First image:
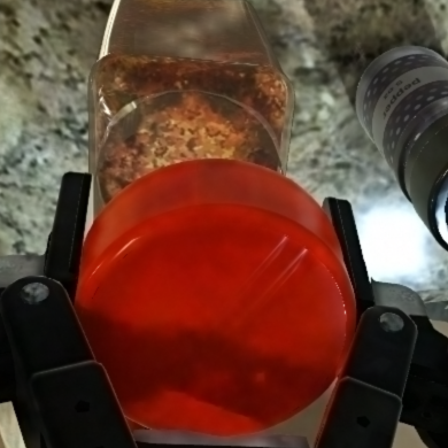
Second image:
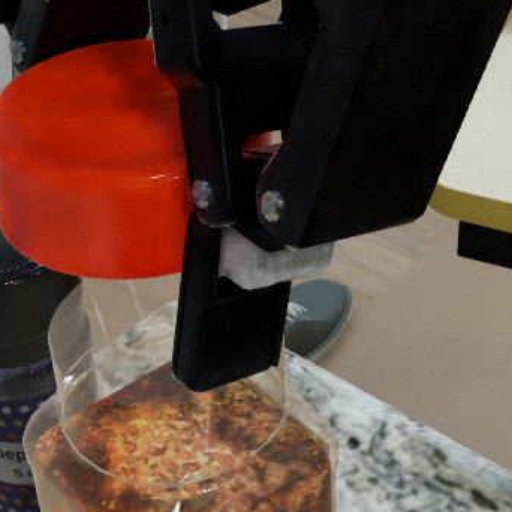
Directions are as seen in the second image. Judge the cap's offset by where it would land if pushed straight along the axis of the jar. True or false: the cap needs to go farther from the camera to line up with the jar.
False

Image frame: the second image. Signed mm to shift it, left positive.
-2.5 mm

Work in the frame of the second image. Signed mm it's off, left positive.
2.5 mm

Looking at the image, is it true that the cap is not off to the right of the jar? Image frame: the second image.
Yes
